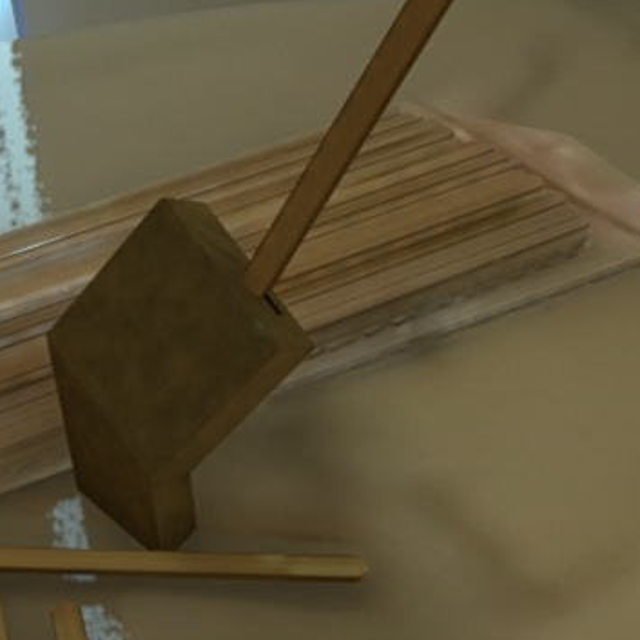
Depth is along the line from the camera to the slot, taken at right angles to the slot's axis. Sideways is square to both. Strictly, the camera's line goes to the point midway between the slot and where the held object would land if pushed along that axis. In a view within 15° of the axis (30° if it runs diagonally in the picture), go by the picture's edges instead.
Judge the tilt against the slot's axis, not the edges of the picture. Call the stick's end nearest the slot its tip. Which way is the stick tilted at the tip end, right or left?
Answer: Right
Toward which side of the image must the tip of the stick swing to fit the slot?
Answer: Left
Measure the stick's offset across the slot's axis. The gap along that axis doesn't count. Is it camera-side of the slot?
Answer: Yes.
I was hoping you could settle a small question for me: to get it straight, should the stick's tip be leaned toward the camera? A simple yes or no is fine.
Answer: Yes
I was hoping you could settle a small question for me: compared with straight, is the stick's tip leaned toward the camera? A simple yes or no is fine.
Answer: No
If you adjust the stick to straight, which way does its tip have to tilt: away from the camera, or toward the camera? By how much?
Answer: Toward the camera, 8 degrees
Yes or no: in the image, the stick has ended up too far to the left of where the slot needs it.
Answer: Yes
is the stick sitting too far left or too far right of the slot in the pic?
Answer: too far left
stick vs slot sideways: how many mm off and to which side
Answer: 3 mm, left
